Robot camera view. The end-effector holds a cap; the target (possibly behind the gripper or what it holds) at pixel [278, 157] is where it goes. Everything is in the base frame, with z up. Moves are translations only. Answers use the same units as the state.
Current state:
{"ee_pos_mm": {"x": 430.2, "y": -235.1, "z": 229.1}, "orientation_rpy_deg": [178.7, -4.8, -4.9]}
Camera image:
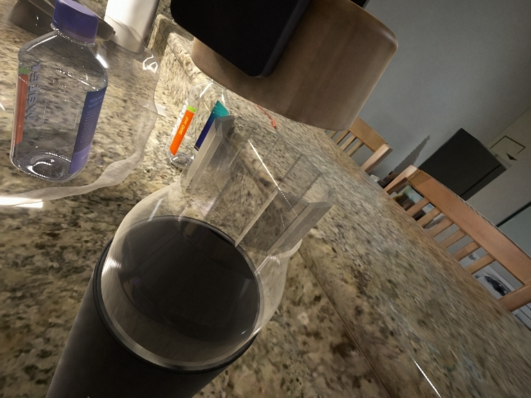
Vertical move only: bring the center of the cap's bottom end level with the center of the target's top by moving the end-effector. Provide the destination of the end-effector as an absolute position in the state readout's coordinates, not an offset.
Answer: {"x": 430.2, "y": -235.1, "z": 215.1}
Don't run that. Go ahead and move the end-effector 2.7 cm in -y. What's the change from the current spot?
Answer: {"x": 0.0, "y": -27.0, "z": 0.0}
